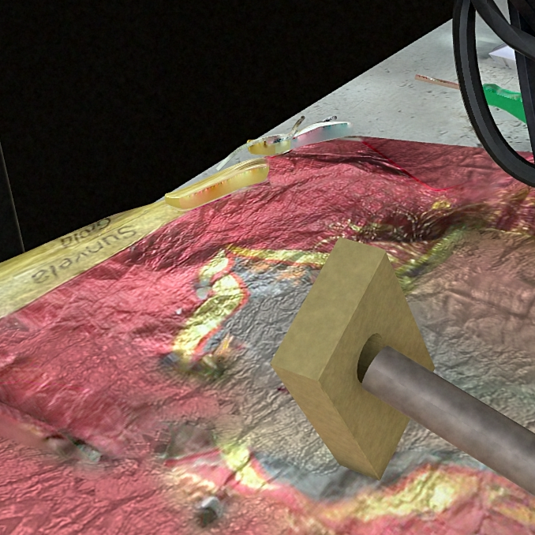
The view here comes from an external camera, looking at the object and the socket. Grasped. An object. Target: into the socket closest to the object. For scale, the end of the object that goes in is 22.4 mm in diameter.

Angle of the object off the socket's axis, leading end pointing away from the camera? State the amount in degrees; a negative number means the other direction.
-8
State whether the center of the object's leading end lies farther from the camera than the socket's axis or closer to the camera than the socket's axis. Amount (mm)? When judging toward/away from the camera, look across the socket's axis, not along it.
4.2 mm closer
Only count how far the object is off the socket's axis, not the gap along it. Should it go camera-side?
No.
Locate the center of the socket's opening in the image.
(370, 358)
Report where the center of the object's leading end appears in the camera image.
(376, 367)
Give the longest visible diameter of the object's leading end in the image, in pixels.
50
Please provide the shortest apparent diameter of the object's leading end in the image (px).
12
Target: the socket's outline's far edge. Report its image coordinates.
(379, 361)
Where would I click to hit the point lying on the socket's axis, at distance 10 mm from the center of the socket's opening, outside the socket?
(389, 364)
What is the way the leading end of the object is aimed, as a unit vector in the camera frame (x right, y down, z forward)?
[-0.79, -0.49, 0.37]
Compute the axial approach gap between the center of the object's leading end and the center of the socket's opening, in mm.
5.9
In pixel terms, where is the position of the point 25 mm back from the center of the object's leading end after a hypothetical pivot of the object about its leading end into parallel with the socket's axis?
(427, 384)
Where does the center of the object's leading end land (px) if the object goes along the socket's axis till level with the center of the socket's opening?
(364, 363)
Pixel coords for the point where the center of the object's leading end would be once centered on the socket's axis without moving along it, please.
(381, 362)
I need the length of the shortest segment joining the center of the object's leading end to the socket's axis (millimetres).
5.1
